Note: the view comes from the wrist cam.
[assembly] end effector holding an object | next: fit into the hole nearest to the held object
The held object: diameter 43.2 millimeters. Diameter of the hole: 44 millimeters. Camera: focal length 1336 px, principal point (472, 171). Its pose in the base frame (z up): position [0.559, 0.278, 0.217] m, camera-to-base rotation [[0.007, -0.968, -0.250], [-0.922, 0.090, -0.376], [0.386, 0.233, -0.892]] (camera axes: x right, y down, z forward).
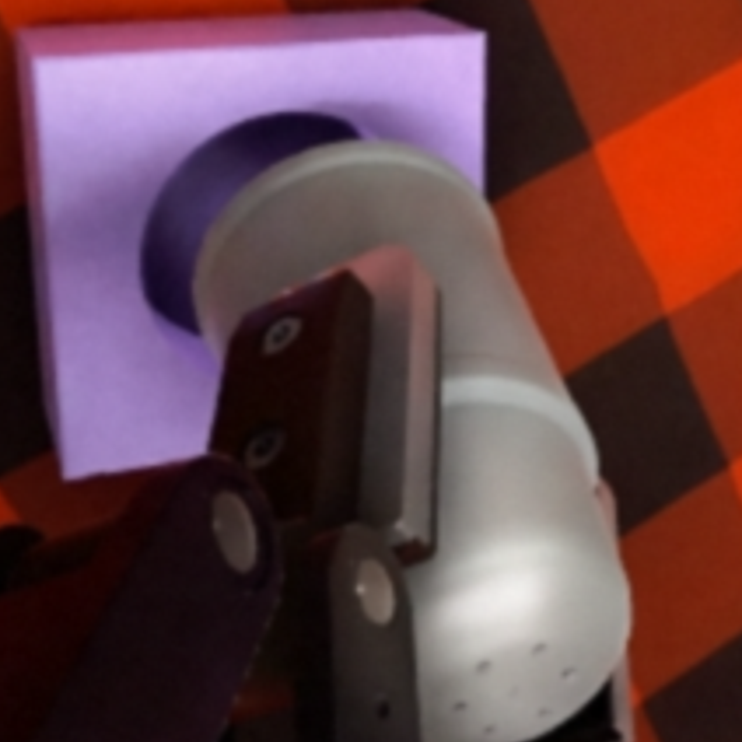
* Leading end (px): (349, 271)
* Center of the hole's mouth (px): (288, 253)
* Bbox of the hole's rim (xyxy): [139, 111, 425, 389]
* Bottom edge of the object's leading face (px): (343, 392)
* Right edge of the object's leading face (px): (495, 259)
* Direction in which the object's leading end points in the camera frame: [-0.29, -0.49, 0.82]
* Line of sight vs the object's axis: 36°
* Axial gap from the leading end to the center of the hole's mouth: 17 mm
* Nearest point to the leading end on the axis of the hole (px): (320, 287)
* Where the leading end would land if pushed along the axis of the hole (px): (315, 238)
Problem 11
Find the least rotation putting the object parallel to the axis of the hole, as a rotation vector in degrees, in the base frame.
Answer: [5, 16, 0]
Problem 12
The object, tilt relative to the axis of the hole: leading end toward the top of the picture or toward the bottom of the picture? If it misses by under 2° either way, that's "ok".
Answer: Up
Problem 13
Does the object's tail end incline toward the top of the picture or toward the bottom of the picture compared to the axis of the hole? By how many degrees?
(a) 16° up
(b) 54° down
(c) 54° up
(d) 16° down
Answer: d
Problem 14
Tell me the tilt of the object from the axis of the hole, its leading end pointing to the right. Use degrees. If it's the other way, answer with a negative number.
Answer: 5
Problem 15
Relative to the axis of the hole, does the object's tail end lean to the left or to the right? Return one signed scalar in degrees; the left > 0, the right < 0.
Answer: 5
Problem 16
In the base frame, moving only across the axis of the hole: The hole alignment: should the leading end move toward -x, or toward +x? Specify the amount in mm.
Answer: -x, 2 mm
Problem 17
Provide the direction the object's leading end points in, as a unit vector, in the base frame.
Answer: [0.27, -0.08, -0.96]
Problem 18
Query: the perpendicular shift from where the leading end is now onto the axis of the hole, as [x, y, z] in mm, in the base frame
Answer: [-1.9, 4.2, 0.0]
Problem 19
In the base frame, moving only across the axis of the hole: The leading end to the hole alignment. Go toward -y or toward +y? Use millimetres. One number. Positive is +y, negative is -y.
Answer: 4
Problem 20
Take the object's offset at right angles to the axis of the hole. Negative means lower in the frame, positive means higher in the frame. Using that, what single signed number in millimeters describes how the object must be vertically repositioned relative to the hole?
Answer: -2 mm
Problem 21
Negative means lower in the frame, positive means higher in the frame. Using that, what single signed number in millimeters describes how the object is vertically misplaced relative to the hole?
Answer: +2 mm
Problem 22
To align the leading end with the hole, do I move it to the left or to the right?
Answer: Left
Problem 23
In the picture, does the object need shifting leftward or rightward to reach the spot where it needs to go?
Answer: It needs shifting leftward.
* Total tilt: 16°
